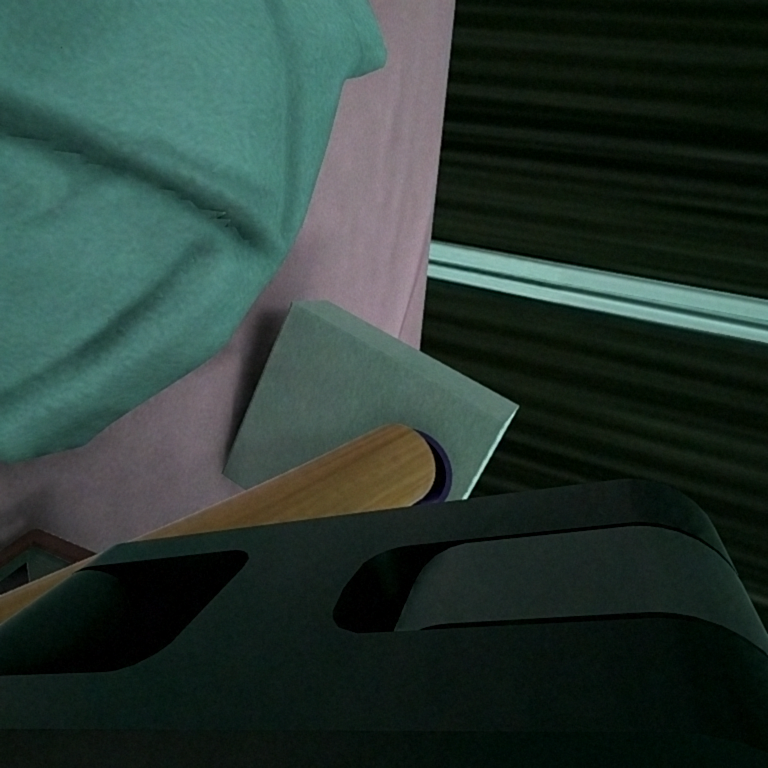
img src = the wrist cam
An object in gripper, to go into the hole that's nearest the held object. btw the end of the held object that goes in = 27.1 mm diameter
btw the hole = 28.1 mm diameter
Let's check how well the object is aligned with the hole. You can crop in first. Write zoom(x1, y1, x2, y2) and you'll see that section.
zoom(210, 300, 500, 590)
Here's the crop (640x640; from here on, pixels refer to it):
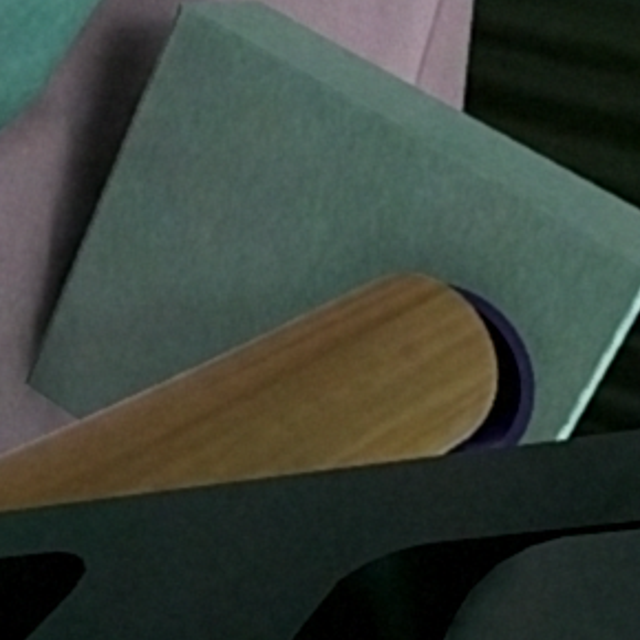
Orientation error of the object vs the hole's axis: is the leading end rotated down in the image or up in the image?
Up
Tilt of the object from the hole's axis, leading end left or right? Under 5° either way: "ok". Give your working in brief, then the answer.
Leading end at (421, 357)
50 mm back along its center line: (212, 478)
If it were straight, that would be at (282, 471)
The difference has a component of 74.2 px left
At about 7.79 px/mm, that's 74.2 / 7.79 = 9.5 mm
Its back end leans asin(9.5 / 50) = 11° that way, so its leading end points right
Answer: Right
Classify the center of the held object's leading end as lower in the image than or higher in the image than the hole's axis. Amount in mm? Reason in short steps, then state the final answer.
Leading end at (421, 357), hole at (436, 381)
Gap along the axis ≈ 14.2 mm
Pushed straight in, it lands at (449, 333)
Its miss has a component of 48.6 px up in the image
Scale that way ≈ 6.0 px/mm
Offset = 48.6 / 6.0 = 8.1 mm
Answer: Higher, 8.1 mm
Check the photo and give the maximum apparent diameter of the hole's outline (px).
175 px
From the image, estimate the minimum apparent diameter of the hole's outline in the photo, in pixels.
157 px
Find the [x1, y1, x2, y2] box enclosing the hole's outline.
[356, 296, 520, 464]
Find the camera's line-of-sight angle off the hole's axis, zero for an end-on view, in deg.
25°
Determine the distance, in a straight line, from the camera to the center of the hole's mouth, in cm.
21.5 cm
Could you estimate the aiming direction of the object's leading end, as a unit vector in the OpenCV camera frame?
[0.52, -0.18, 0.84]
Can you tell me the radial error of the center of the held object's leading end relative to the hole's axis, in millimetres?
8.4 mm
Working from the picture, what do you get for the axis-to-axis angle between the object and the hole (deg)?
11°
